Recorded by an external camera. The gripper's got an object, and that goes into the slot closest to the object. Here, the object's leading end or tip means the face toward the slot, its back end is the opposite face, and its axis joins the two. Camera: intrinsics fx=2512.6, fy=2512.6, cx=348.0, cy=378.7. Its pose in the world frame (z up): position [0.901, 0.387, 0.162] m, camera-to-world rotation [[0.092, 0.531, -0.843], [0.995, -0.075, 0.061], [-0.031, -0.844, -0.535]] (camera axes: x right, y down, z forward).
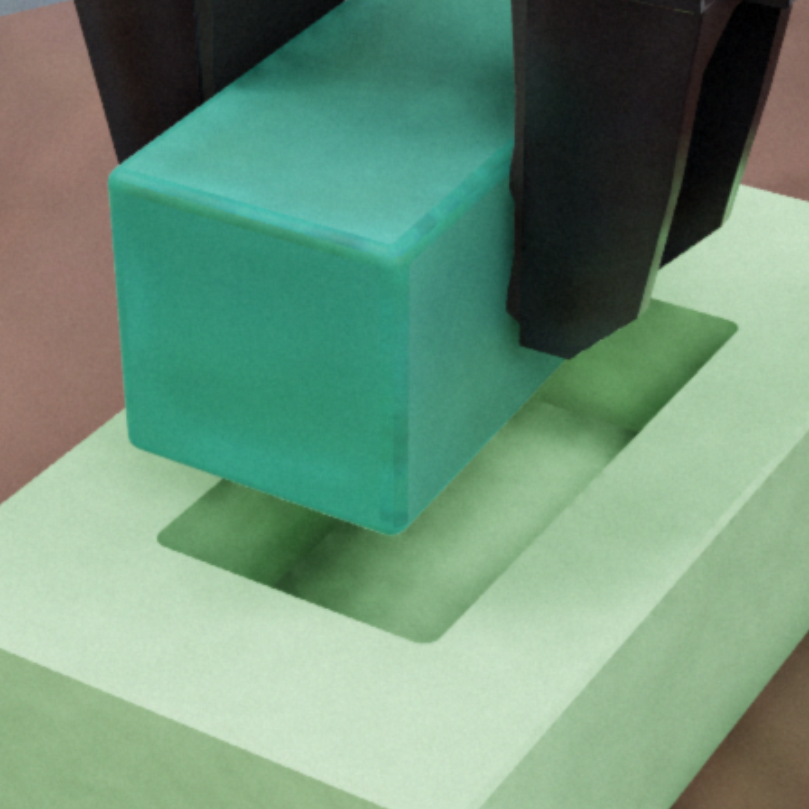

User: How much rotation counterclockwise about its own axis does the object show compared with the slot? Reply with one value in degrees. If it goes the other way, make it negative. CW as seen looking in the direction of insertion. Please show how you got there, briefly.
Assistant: Across its leading end, its midline runs from (294, 298) to (557, 377)
Matched to the slot, that would run from (298, 295) to (554, 380)
So it's rolled about 2° counterclockwise
Final answer: 2
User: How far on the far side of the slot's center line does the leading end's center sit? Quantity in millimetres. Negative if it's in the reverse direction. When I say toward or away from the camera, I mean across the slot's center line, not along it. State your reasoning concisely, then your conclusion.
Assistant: Leading end at (422, 336), slot at (463, 426)
Gap along the axis ≈ 7.5 mm
Pushed straight in, it lands at (423, 402)
Its miss has a component of 25.2 px away from the camera
Scale that way ≈ 5.61 px/mm
Offset = 25.2 / 5.61 = 4.5 mm
Final answer: 4.5
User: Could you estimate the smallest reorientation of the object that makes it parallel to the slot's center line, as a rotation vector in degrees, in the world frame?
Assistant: [1, -1, 0]
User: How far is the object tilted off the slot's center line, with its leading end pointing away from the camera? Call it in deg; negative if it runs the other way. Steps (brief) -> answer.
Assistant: If it were straight, the object would be seen about 59° from end-on
It's seen about 58° from end-on
Its back end leans 59 - 58 = 1° towards the camera, so its leading end points away from the camera
Final answer: 1
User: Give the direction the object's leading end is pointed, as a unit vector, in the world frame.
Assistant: [-0.02, -0.02, -1.00]
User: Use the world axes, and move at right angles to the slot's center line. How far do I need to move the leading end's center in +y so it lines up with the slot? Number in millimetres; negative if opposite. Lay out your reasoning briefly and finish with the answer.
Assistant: Move right ≈ 3.9 mm, along [0.12, 0.99, 0.00]
Move away from the camera ≈ -4.5 mm, along [-0.99, 0.12, 0.00]
y: 3.9 × 0.99 + -4.5 × 0.12 = 3.3 mm
Final answer: 3.3
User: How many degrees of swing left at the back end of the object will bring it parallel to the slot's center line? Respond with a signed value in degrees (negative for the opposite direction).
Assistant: 1
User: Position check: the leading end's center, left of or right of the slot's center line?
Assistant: left
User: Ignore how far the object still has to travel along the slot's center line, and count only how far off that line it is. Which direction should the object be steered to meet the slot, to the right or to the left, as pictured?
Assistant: It should be steered to the right.
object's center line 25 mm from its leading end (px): (423, 105)
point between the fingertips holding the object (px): (421, 252)
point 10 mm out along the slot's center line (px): (463, 338)
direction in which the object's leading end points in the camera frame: [0.01, 0.84, 0.55]
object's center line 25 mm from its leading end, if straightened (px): (418, 103)
